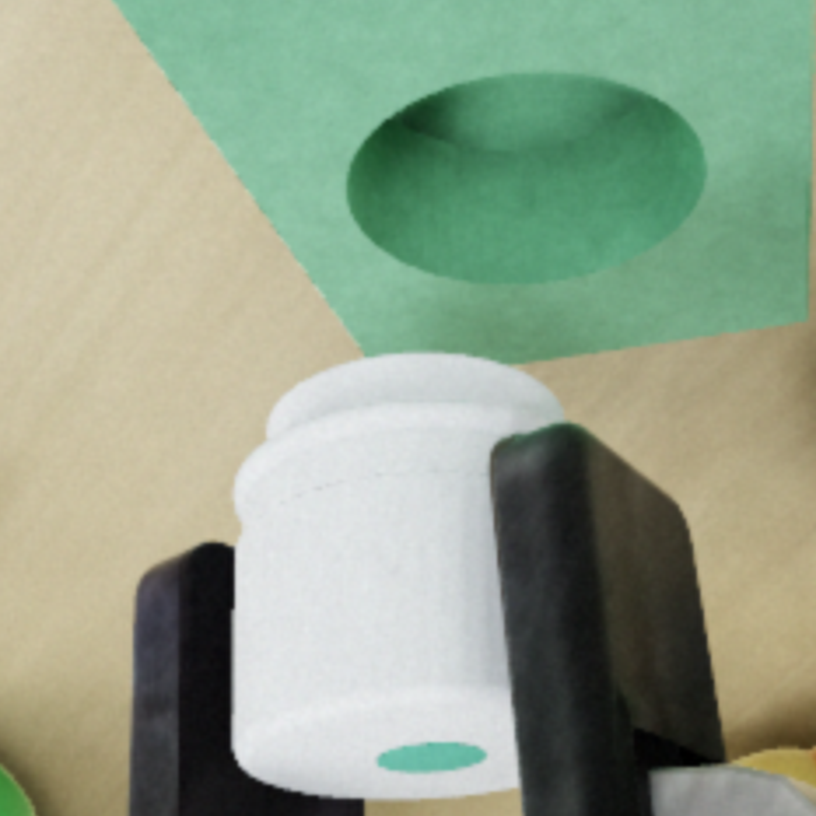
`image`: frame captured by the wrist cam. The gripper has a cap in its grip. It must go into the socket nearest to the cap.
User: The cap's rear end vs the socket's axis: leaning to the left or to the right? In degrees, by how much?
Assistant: 0.5 deg right
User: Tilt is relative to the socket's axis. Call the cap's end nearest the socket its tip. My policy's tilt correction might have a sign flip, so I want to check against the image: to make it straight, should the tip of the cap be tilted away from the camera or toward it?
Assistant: The tip should be tilted toward the camera.
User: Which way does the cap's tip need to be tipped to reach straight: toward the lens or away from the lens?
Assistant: Toward the lens, by 5.1°.
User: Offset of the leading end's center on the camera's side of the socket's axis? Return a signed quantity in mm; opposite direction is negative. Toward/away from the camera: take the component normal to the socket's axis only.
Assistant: 0.5
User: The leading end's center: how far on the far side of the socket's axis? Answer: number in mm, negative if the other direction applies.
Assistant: -0.5
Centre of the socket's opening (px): [527, 192]
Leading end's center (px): [417, 431]
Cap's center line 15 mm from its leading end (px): [424, 592]
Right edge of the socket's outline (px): [705, 183]
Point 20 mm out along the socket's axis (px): [541, 383]
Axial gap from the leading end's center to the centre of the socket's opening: 24.2 mm
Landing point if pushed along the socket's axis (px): [408, 194]
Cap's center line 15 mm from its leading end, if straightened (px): [424, 597]
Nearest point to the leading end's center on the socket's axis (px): [545, 427]
